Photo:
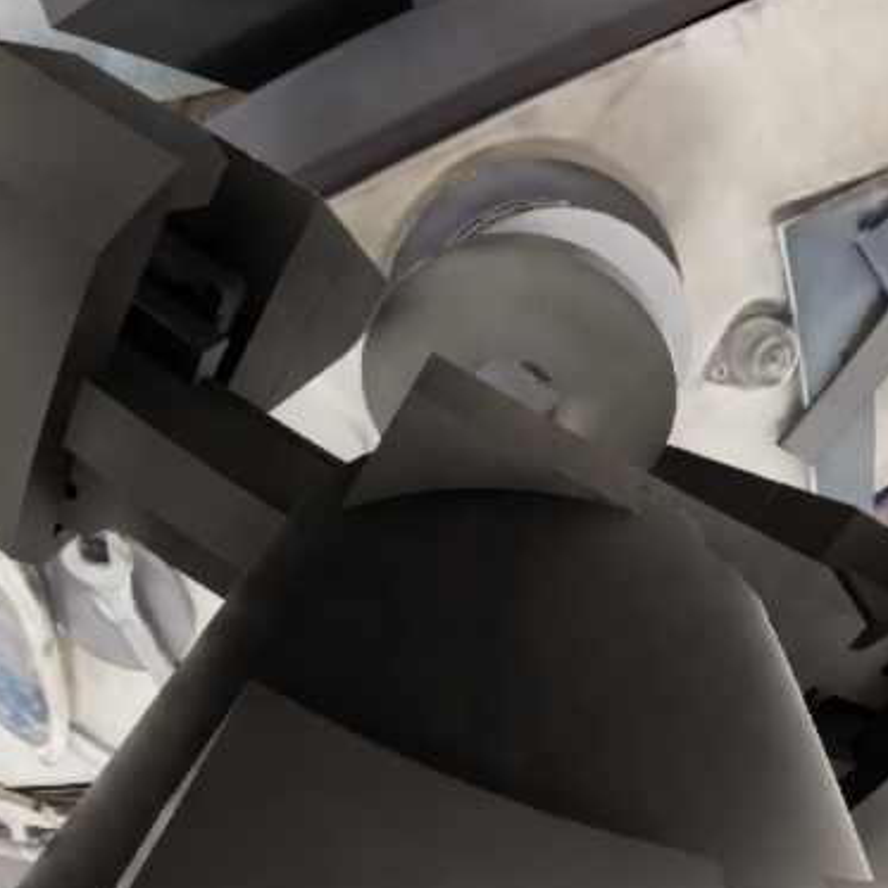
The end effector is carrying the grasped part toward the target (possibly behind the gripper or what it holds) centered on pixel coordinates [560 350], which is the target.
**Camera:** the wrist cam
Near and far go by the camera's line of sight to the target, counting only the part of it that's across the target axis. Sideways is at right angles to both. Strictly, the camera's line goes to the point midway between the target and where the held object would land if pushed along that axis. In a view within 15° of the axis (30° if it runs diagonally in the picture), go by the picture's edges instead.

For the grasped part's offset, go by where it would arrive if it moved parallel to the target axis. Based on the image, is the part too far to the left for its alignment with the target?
Yes

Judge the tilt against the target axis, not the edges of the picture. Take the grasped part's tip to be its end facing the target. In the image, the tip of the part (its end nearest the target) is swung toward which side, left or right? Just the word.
right

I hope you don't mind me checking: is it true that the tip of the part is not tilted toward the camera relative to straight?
No

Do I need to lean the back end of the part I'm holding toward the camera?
Yes.

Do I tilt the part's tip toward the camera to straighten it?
No.
